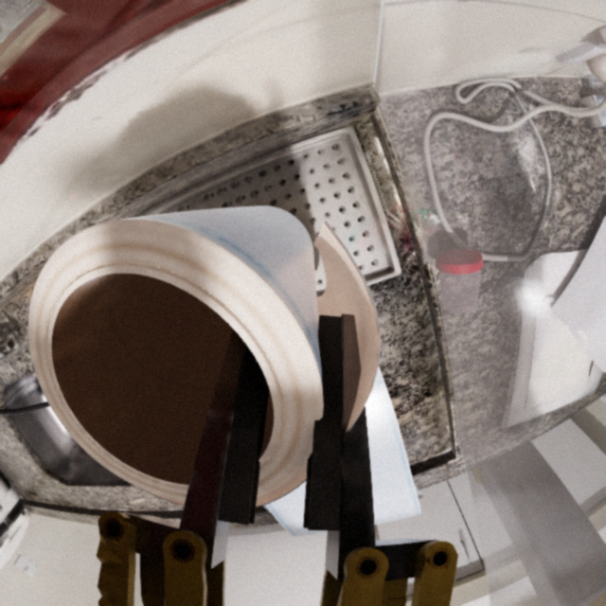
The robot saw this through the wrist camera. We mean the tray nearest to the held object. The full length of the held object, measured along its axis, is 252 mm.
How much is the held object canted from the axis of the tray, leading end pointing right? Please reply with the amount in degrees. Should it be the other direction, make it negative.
1
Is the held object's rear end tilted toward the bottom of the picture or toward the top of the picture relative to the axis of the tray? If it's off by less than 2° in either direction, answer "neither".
neither
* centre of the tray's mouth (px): [225, 255]
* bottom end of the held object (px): [263, 257]
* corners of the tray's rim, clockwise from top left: [89, 248], [346, 131], [394, 272], [141, 360]
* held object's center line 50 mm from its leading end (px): [255, 266]
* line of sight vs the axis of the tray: 17°
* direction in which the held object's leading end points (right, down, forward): [0.02, -0.30, 0.95]
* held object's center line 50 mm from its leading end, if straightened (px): [255, 266]
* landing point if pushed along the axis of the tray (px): [265, 254]
